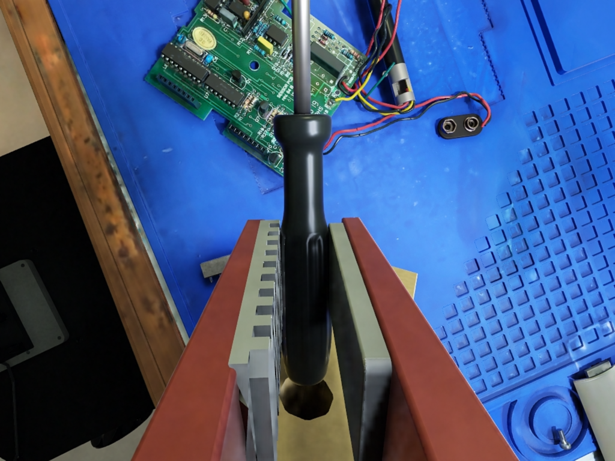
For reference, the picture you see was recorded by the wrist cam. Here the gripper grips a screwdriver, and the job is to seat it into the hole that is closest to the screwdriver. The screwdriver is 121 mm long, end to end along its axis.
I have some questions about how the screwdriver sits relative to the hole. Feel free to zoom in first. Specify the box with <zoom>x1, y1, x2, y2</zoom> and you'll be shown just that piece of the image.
<zoom>180, 201, 440, 461</zoom>
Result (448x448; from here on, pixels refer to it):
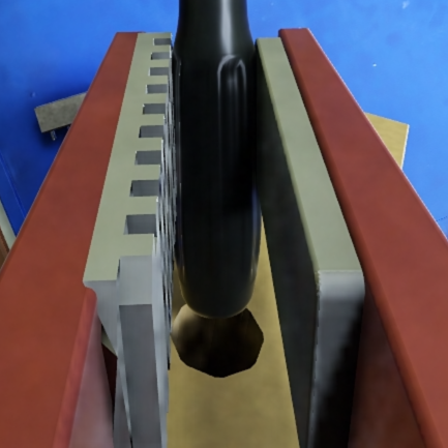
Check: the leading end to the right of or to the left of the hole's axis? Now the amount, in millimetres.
0.7 mm left
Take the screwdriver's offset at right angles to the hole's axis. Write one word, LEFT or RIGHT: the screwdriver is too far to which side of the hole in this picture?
LEFT
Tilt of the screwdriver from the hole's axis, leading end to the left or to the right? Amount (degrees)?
9° right
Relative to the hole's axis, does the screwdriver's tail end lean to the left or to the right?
Left
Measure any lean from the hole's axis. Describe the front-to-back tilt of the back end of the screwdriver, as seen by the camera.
Leaning away from the camera
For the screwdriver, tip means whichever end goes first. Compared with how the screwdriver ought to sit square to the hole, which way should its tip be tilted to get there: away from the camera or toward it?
Away from the camera
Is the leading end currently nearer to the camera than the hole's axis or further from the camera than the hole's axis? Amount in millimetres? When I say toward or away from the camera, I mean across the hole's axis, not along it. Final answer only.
2.4 mm further
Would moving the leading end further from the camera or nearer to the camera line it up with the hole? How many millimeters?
2.4 mm nearer
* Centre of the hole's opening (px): [217, 334]
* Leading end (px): [217, 300]
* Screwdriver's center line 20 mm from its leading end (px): [215, 172]
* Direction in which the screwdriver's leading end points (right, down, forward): [0.01, 0.95, 0.32]
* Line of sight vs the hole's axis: 40°
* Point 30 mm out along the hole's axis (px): [248, 153]
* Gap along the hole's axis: 3.6 mm
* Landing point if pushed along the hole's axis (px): [214, 319]
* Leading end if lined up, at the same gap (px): [220, 315]
